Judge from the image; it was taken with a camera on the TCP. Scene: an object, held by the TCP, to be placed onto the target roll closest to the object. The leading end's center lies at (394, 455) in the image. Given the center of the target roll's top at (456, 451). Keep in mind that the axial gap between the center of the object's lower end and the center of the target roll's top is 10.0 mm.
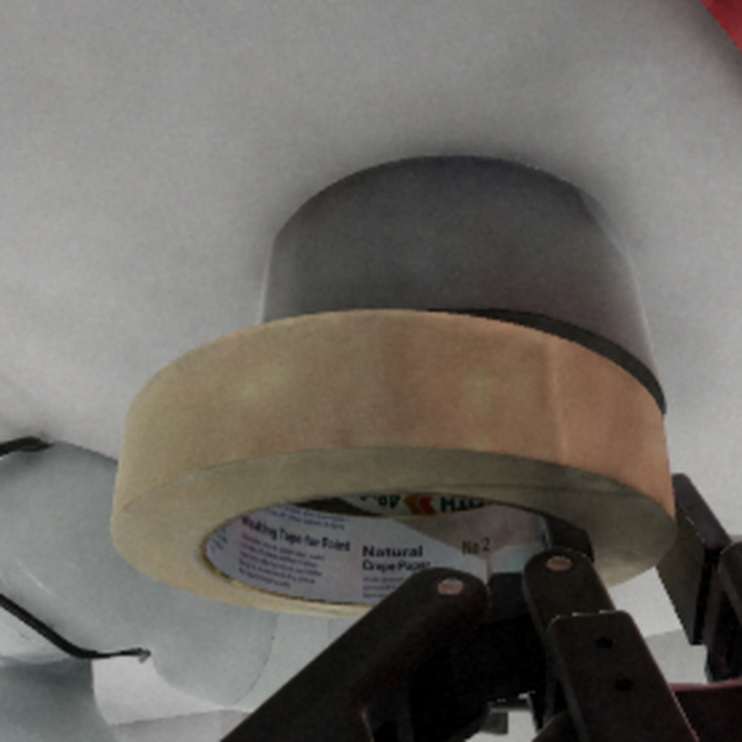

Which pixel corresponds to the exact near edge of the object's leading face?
(375, 303)

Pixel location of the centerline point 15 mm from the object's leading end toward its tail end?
(394, 520)

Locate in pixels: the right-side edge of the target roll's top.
(663, 447)

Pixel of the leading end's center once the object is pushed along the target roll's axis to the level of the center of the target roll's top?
(394, 417)

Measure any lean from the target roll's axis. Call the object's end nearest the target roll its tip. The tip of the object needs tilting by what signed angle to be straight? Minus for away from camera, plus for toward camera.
-8°

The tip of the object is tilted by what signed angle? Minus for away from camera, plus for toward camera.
+8°

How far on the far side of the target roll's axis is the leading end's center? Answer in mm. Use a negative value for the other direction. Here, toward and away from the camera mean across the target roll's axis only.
-15.4

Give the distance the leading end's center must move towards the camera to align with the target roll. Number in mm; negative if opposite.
-15.4

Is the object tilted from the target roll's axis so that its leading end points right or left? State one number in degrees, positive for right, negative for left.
1

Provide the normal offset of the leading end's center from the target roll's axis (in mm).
20.9
